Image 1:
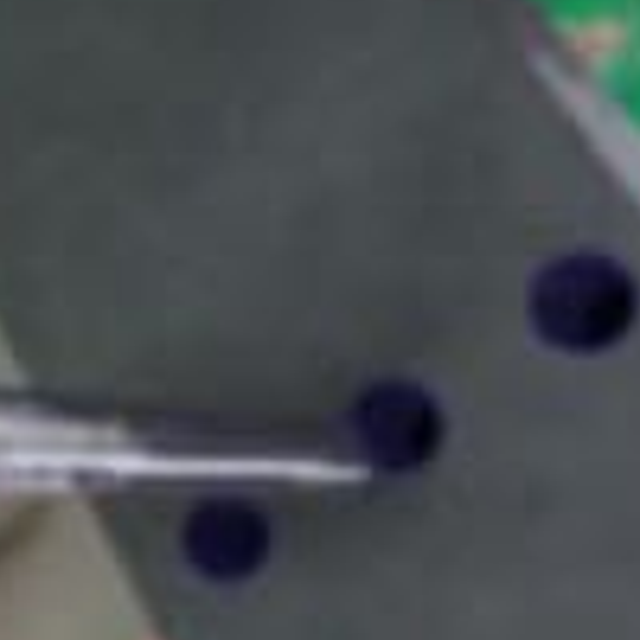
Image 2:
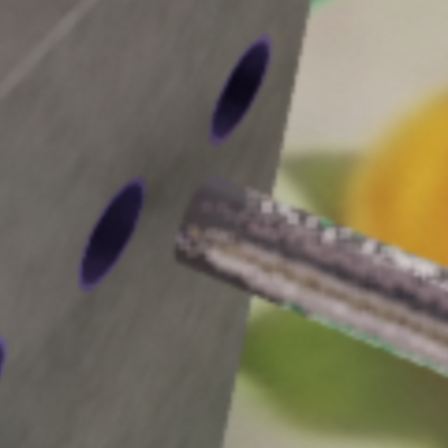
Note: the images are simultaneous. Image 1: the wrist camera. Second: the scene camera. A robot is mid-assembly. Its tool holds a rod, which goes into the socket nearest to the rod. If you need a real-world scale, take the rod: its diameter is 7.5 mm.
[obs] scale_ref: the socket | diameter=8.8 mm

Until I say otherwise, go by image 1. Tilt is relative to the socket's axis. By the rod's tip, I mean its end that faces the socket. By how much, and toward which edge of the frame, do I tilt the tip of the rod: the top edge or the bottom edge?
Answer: 5° toward the bottom edge
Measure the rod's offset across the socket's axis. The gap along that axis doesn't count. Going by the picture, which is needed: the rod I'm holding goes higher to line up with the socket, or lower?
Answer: higher
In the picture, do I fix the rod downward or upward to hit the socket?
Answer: Fix it upward in the picture.
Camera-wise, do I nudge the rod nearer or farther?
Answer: nearer
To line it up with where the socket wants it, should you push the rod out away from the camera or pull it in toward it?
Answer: Pull in
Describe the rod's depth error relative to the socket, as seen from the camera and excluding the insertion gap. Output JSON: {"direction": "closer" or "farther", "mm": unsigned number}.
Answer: {"direction": "farther", "mm": 2.8}
